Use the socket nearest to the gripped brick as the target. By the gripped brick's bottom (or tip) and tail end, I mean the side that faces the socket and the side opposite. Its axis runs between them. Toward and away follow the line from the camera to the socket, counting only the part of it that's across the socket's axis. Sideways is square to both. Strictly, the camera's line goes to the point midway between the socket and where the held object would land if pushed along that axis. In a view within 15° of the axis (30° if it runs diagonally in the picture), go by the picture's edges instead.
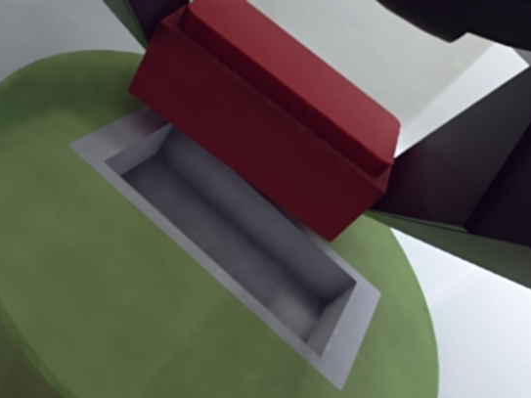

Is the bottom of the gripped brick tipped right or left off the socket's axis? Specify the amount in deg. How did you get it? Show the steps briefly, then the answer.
Bottom at (248, 142)
20 mm back along its center line: (293, 82)
If it were straight, that would be at (294, 82)
The difference has a component of 0.7 px left
At about 4.11 px/mm, that's 0.7 / 4.11 = 0.2 mm
Its tail end leans asin(0.2 / 20) = 1° that way, so its bottom points right
Answer: Right, 1 deg
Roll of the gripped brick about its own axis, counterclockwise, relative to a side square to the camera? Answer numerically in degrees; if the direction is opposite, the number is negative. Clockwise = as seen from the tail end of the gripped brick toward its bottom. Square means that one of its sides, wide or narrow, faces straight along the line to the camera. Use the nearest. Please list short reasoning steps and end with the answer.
Across its bottom, its midline runs from (153, 70) to (340, 211)
Square to the camera, that would run from (154, 69) to (340, 212)
So it's rolled about 1° counterclockwise
Answer: 1
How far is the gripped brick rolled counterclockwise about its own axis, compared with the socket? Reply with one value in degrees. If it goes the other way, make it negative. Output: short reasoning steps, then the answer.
Across its bottom, its midline runs from (153, 70) to (340, 211)
Matched to the socket, that would run from (161, 65) to (337, 220)
So it's rolled about 8° counterclockwise
Answer: 8
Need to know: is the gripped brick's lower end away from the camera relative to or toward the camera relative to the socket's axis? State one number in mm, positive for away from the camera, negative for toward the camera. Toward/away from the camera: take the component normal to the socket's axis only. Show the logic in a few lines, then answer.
Bottom at (248, 142), socket at (241, 226)
Gap along the axis ≈ 4.5 mm
Pushed straight in, it lands at (239, 154)
Its miss has a component of 55.2 px away from the camera
Scale that way ≈ 2.13 px/mm
Offset = 55.2 / 2.13 = 25.9 mm
Answer: 25.9
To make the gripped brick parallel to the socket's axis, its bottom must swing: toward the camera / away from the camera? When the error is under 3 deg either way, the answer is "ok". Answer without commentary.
ok
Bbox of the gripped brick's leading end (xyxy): [126, 52, 349, 243]
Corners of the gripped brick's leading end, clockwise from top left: (126, 91), (176, 52), (349, 184), (330, 243)
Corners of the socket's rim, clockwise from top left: (103, 161), (176, 119), (357, 281), (320, 357)
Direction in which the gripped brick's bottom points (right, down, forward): [-0.45, 0.54, 0.71]
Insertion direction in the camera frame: [-0.46, 0.54, 0.70]
